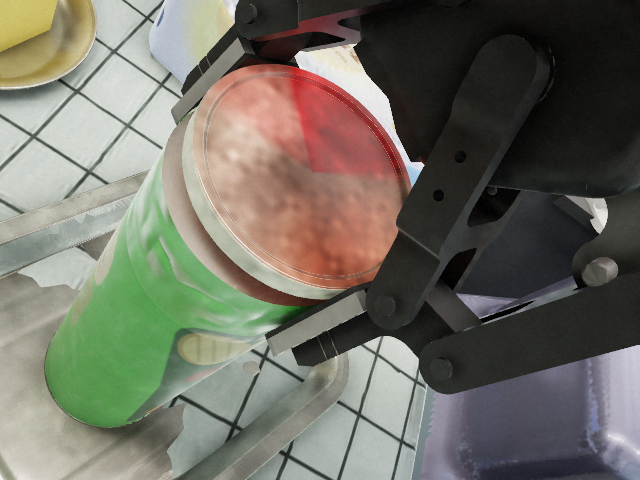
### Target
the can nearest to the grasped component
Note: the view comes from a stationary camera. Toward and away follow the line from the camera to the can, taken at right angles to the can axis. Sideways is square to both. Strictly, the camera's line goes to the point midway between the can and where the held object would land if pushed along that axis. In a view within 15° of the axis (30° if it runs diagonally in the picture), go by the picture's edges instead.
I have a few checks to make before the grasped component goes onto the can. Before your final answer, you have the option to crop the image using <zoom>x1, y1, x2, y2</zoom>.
<zoom>60, 50, 440, 430</zoom>
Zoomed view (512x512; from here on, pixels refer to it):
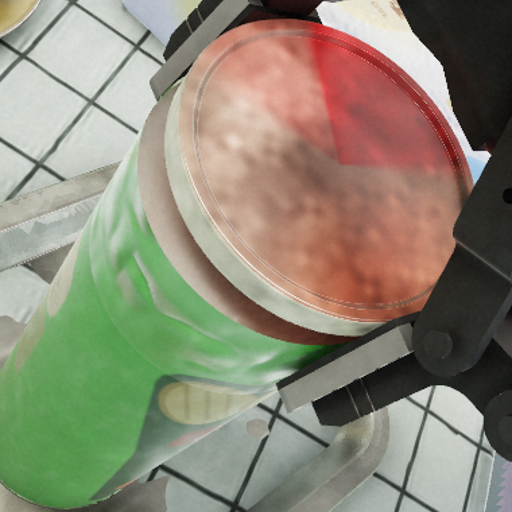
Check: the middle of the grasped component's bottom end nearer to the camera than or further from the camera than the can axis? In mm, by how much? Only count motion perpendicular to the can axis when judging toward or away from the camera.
Further, 3 mm
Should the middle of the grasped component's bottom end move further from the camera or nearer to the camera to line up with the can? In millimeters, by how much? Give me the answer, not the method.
Nearer, 3 mm
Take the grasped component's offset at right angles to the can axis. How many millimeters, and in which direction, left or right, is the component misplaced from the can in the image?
2 mm, right
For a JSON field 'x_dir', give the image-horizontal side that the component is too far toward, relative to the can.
right
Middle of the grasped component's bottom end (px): (325, 178)
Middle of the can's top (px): (291, 197)
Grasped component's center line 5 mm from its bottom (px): (337, 166)
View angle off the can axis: 40°
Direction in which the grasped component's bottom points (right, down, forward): [-0.51, 0.40, 0.76]
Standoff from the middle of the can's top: 9 mm
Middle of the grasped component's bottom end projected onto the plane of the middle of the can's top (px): (305, 198)
